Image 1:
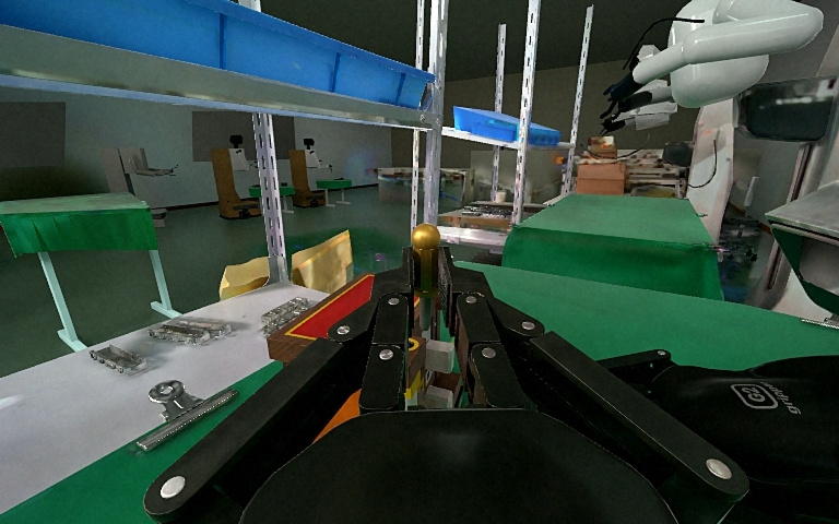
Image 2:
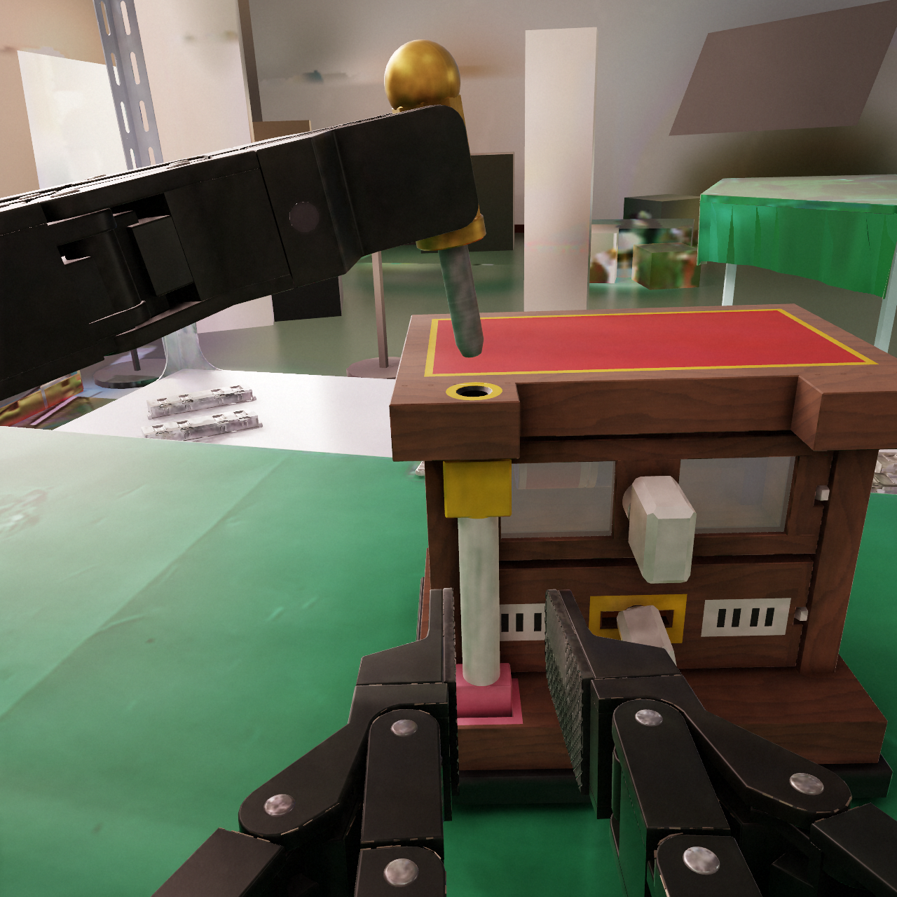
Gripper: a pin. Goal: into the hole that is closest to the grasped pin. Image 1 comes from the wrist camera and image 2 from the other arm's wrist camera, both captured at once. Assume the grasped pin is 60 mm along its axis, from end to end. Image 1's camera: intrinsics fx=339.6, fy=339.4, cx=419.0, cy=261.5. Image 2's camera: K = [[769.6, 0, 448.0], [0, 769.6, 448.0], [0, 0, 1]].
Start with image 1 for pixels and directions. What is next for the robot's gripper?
Swing the pin's top 9 degrees away from the camera, pivoting on its bottom. Shift the pin 9.8 mm left and 3.7 mm away from the camera. Then push it straight in.
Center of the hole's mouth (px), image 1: (407, 344)
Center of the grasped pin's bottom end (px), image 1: (424, 329)
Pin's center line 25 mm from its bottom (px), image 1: (425, 289)
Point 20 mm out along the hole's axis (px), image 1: (406, 311)
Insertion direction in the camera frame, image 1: [0.00, 0.95, 0.30]
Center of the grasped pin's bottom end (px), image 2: (472, 354)
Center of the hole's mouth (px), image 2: (474, 390)
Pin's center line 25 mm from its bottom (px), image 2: (450, 236)
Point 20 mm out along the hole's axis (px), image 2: (472, 304)
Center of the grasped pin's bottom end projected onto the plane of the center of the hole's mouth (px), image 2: (473, 406)
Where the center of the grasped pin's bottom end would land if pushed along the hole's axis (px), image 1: (424, 347)

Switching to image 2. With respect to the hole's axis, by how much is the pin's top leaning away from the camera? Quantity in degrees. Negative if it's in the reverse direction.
-3

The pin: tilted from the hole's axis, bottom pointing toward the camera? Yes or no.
No
